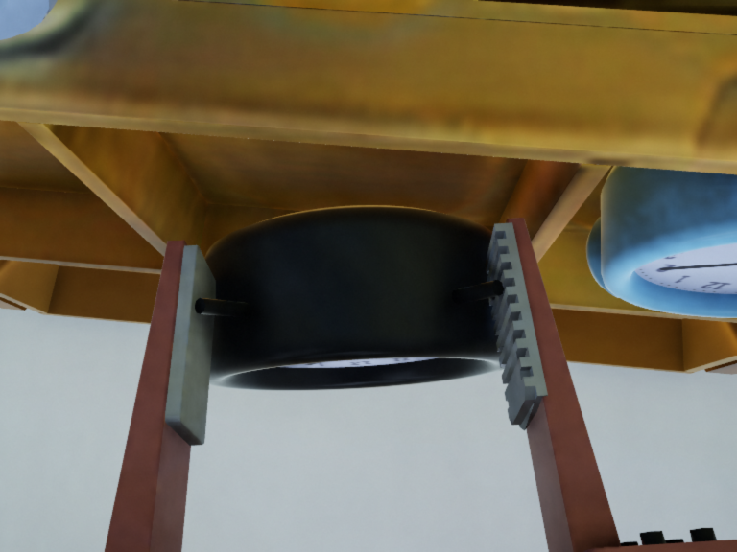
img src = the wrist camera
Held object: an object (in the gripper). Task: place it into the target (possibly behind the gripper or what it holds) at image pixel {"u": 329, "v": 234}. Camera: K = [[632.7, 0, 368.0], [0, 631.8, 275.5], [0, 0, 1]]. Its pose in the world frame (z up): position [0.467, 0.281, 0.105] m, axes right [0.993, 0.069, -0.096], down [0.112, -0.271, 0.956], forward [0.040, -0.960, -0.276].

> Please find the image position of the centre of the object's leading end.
(352, 249)
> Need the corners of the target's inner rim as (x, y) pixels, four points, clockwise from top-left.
(40, 122), (584, 162), (494, 298), (194, 273)
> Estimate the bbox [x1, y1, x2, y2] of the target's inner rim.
[40, 122, 584, 298]
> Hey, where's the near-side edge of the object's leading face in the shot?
(361, 200)
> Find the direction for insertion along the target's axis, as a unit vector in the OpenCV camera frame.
[0.10, -0.96, 0.28]
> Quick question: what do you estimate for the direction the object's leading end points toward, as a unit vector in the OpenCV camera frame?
[-0.06, -0.97, 0.25]
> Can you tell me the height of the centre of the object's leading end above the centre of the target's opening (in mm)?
7
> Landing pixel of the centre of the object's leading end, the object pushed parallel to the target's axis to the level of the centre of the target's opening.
(355, 226)
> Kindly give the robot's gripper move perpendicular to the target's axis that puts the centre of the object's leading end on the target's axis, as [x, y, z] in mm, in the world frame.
[-7.5, -10.2, 0.0]
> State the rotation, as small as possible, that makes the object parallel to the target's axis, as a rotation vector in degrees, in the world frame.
[-1, -9, 0]
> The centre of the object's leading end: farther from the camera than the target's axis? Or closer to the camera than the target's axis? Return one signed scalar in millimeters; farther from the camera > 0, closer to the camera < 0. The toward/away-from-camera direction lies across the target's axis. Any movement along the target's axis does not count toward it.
-10
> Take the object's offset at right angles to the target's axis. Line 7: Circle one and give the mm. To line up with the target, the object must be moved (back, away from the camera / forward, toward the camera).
Back, away from the camera, 10 mm
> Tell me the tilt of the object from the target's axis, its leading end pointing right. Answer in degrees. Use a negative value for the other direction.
-9.0
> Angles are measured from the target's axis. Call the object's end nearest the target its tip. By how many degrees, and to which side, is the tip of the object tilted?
9.0° to the left
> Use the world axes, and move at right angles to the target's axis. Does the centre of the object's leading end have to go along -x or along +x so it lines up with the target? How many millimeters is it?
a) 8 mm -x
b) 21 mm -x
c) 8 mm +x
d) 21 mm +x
a
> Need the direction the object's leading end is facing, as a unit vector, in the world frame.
[-0.16, 0.02, -0.99]
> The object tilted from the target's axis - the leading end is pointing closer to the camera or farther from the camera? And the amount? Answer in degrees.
0.9° closer
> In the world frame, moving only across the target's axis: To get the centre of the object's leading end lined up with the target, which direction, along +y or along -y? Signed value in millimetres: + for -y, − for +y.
10
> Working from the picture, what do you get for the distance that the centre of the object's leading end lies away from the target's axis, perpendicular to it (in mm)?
13
